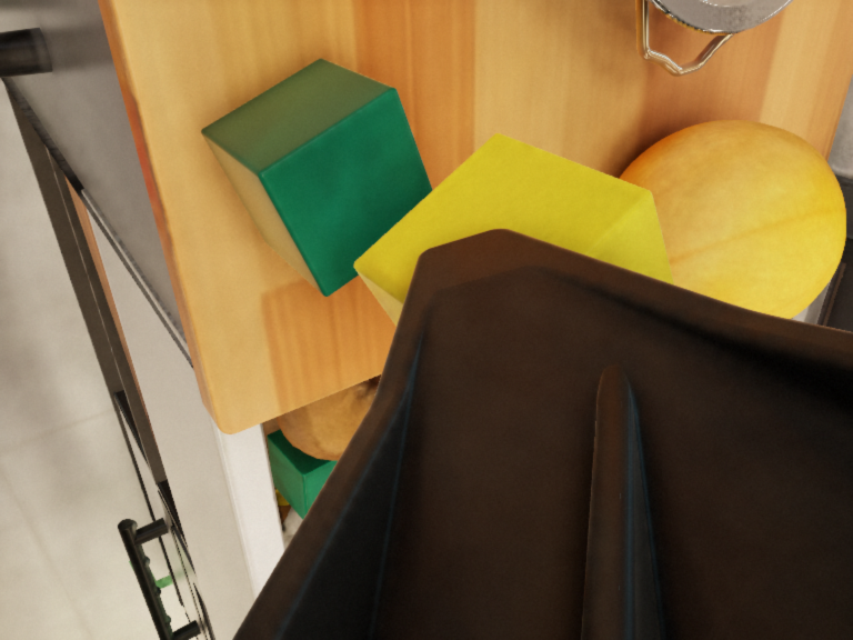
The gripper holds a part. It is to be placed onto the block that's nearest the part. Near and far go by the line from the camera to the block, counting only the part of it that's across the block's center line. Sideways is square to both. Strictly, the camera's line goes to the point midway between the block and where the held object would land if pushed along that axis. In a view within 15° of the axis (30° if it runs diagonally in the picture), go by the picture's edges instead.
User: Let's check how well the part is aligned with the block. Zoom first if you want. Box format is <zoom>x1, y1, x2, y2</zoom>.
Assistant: <zoom>190, 20, 630, 460</zoom>
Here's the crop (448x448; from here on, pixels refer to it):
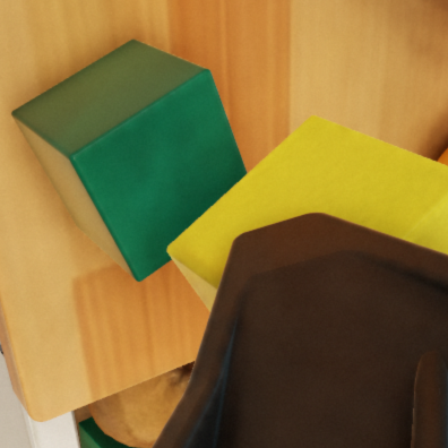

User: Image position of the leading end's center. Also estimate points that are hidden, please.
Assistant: (276, 246)

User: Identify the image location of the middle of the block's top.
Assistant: (174, 181)

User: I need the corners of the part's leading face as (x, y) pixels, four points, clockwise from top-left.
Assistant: (162, 247), (311, 111), (367, 244), (246, 363)

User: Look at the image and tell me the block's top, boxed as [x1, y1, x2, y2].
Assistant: [68, 67, 259, 285]

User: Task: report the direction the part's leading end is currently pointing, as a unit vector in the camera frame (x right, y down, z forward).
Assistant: [-0.58, -0.43, 0.69]

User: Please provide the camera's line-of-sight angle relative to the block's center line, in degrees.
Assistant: 35°

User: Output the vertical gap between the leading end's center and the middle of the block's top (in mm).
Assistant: 28 mm

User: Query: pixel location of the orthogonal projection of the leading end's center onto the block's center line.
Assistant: (264, 239)

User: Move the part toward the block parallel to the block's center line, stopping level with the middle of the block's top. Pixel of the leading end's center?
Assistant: (186, 187)

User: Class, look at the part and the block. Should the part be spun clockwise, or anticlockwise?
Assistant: clockwise

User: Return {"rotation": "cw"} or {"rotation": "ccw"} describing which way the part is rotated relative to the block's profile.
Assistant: {"rotation": "ccw"}

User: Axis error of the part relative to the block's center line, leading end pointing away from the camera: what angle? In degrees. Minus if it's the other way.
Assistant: -1

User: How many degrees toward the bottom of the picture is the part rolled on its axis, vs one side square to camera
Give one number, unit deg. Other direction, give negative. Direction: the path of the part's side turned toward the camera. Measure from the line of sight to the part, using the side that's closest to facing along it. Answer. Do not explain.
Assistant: -22

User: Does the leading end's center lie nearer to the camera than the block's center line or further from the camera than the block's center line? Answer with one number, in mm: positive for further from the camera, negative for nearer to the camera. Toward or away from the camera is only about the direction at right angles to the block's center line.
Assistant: 3

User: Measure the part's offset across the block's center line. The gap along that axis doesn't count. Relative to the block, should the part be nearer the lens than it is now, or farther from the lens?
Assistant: Nearer
